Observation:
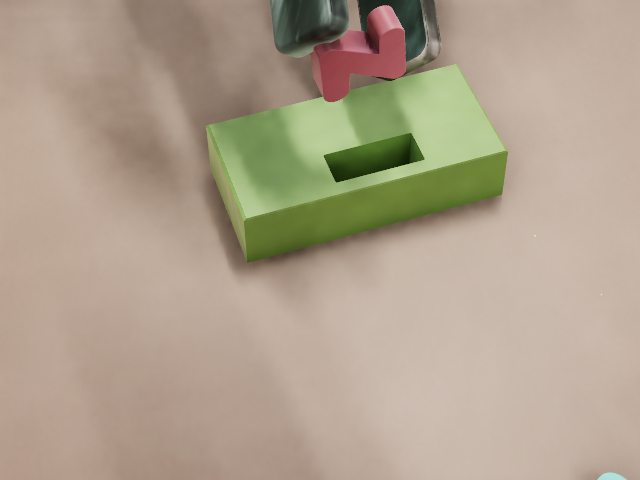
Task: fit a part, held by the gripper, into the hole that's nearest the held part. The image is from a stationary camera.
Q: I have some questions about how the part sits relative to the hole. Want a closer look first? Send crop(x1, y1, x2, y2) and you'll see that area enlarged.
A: crop(230, 0, 550, 320)
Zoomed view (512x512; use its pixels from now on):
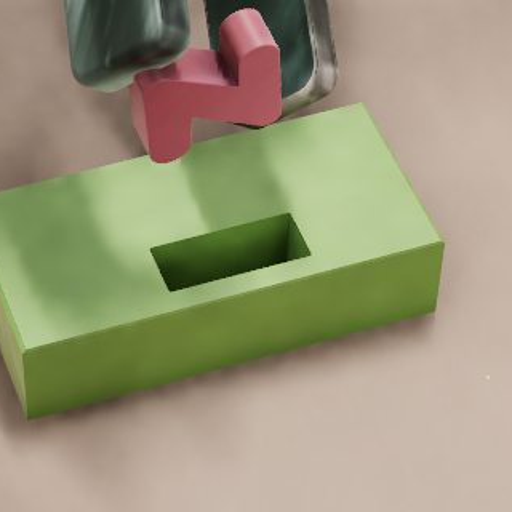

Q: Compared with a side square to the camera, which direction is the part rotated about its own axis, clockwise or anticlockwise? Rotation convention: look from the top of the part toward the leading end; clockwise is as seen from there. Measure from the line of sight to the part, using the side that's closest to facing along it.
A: anticlockwise

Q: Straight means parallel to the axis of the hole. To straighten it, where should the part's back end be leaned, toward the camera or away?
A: It should be leaned away from the camera.

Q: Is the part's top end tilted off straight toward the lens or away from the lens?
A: Toward the lens, 9 degrees.

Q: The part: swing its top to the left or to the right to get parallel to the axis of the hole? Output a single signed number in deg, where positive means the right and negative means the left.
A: 3

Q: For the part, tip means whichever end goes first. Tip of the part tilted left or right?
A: Right

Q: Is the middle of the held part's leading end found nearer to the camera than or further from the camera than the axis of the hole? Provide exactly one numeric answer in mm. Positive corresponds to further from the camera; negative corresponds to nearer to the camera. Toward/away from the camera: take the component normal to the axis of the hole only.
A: 6
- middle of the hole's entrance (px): (230, 251)
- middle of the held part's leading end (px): (207, 128)
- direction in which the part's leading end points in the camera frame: [0.06, 0.50, 0.86]

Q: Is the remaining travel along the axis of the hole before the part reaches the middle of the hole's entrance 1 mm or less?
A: no
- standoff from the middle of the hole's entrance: 25 mm
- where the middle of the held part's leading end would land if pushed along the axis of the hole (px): (206, 228)
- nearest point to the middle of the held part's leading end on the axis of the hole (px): (233, 151)
